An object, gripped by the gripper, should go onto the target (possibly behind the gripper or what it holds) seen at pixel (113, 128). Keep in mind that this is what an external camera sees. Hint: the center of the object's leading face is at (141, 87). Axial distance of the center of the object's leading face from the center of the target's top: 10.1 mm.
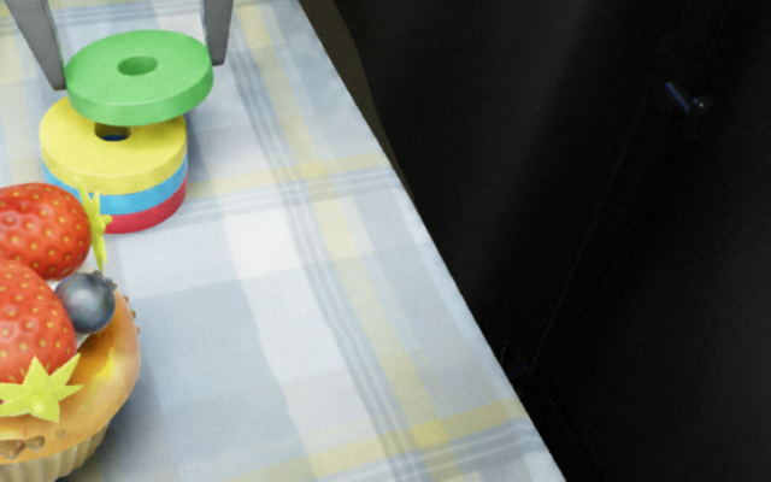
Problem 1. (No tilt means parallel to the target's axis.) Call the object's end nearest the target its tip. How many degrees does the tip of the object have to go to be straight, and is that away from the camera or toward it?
7°, away from the camera
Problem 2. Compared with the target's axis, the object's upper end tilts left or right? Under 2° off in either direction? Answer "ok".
left
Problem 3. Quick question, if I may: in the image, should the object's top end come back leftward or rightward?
It should come back 7° rightward.
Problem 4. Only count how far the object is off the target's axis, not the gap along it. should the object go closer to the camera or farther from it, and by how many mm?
closer to the camera, 6.9 mm
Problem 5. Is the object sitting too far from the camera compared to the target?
Yes
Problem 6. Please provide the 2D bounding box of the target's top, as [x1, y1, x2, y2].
[38, 83, 187, 176]
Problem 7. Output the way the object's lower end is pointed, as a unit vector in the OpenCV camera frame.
[0.03, 0.78, 0.63]
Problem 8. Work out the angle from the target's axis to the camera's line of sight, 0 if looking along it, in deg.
51°
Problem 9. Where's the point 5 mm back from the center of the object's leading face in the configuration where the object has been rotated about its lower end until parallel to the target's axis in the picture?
(141, 73)
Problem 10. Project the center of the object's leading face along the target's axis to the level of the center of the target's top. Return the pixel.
(142, 113)
